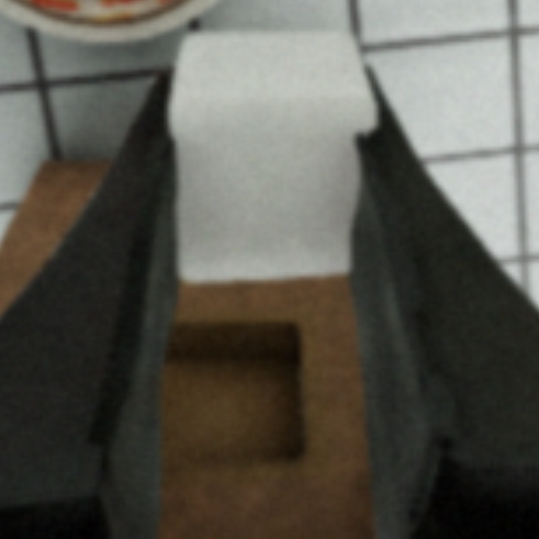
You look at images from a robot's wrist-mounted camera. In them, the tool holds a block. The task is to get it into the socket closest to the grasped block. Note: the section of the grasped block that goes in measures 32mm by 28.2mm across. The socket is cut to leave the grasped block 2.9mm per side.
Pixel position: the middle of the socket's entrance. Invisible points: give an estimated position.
(208, 385)

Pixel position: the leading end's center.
(271, 226)

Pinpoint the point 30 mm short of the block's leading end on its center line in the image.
(270, 76)

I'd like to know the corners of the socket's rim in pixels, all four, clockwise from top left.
(126, 324), (299, 319), (308, 462), (91, 471)

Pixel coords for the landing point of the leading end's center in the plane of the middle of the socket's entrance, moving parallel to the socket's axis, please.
(271, 407)

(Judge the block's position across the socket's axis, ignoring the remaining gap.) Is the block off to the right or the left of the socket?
It's off to the right.

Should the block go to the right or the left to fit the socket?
It should go to the left.

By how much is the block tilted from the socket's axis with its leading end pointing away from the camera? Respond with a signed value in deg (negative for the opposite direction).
4

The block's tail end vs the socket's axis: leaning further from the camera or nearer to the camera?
nearer

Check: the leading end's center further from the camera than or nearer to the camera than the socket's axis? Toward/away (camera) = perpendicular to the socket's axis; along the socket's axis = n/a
nearer
